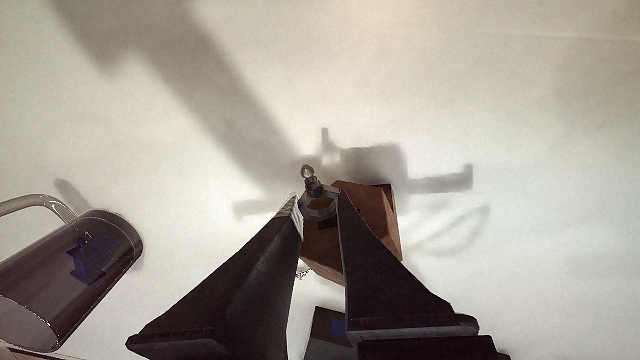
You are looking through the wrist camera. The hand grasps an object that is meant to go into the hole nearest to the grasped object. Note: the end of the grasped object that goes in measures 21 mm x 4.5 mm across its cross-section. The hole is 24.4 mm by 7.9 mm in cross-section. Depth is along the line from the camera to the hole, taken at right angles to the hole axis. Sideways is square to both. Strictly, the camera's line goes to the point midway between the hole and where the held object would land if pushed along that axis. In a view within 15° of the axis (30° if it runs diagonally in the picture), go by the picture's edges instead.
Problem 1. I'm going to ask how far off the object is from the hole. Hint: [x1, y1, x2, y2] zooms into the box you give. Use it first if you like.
[270, 120, 400, 250]
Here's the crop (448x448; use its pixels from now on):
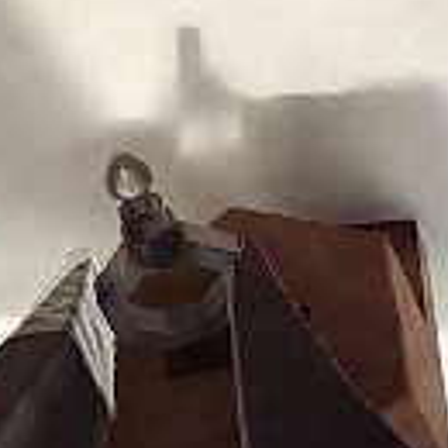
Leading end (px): [191, 330]
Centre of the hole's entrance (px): [236, 343]
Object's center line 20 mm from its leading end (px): [156, 245]
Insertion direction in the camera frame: [0.41, 0.62, 0.67]
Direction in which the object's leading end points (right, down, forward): [0.26, 0.67, 0.70]
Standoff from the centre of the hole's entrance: 7.3 mm
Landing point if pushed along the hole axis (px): [210, 355]
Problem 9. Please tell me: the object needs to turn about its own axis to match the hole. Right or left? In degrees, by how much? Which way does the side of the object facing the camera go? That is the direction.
14° left
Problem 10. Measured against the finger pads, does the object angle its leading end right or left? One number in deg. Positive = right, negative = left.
0
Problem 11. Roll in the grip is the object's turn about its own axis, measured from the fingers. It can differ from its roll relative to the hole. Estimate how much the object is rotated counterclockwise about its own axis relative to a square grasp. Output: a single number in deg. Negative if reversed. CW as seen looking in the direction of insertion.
13
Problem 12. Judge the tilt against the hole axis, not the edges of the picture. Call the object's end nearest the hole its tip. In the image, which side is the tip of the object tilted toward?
Left
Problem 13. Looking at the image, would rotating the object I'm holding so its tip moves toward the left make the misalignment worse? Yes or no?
Yes
